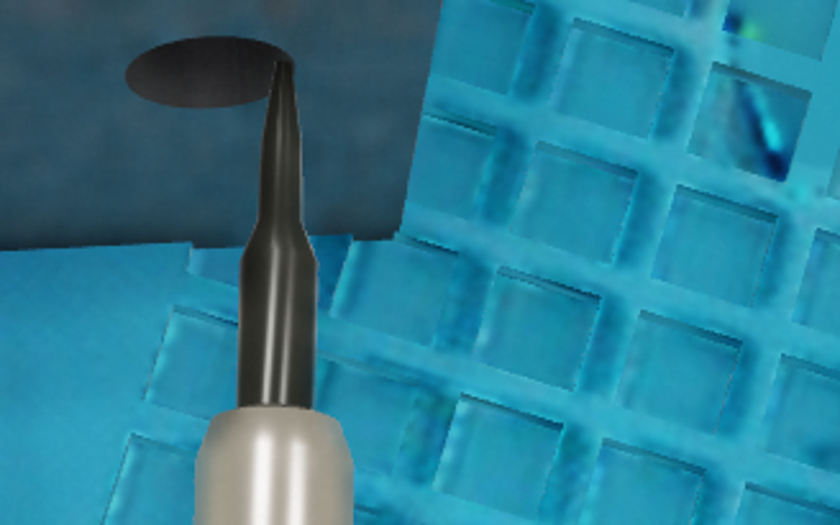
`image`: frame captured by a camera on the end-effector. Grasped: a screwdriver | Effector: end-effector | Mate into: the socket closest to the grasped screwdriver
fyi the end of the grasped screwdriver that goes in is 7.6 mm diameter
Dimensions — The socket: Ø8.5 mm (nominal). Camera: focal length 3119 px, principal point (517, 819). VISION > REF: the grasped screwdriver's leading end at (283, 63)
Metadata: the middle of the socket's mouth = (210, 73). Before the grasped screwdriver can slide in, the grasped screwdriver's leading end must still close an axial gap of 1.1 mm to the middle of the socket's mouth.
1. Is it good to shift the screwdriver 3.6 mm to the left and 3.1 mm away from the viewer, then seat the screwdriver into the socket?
No. Tilt the screwdriver's back end 6° to the right and 3° toward the viewer, pivoting on its leading end. Then make that move, and slide it straight in.
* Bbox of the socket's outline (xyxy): [124, 36, 295, 108]
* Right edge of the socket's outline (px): (295, 67)
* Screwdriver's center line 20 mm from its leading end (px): (274, 464)
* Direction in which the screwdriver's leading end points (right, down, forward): [0.01, -0.99, 0.14]
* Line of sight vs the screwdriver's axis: 69°
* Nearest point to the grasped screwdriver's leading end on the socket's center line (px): (212, 94)
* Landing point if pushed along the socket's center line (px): (281, 41)
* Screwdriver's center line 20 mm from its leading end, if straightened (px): (316, 457)
